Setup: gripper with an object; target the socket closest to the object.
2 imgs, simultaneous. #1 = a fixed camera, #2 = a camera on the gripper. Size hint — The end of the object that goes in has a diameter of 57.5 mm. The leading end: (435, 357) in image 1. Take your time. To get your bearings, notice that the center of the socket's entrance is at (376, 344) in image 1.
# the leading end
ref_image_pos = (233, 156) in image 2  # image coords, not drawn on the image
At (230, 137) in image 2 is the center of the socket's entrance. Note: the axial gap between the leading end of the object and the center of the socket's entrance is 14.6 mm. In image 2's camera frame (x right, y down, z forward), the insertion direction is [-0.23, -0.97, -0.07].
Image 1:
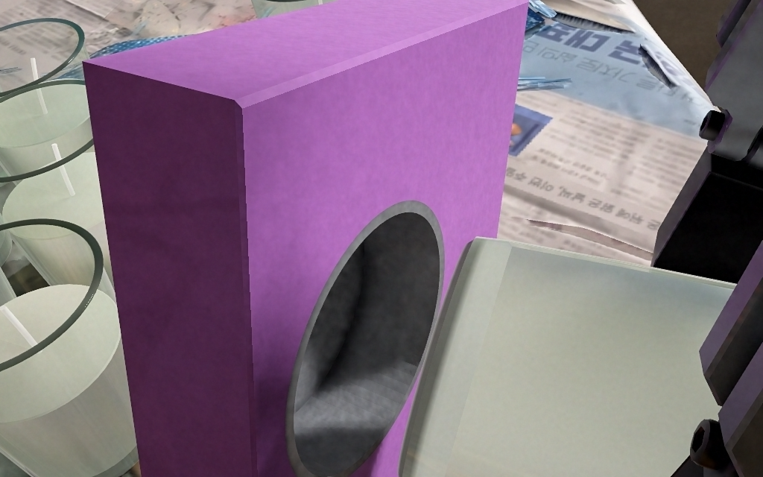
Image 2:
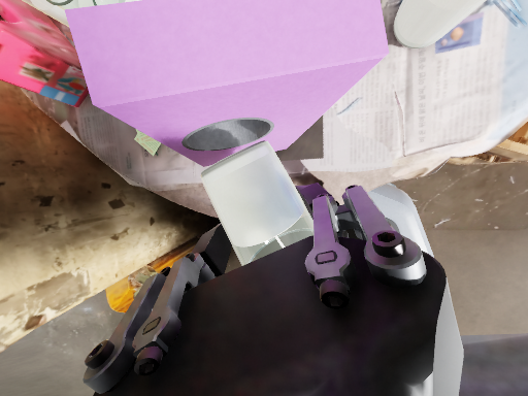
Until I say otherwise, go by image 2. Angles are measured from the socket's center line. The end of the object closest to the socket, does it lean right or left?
It leans left.
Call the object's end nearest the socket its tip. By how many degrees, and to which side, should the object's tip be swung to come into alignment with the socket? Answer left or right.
14 degrees, right
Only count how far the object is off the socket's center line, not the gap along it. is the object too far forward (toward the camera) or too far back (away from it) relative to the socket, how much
too far forward, 3.5 mm
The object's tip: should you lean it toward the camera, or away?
away
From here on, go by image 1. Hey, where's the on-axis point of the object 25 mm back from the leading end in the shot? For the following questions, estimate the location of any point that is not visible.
(554, 394)
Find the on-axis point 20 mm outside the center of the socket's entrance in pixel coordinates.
(459, 377)
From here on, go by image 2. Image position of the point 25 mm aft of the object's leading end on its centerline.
(249, 188)
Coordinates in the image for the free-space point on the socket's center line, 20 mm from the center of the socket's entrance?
(236, 164)
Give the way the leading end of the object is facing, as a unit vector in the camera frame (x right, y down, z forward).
[-0.45, -0.87, -0.21]
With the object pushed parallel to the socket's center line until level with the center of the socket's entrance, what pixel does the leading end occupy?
(228, 136)
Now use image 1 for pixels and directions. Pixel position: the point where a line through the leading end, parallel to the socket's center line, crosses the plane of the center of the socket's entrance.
(374, 333)
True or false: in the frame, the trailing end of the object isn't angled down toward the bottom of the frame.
True
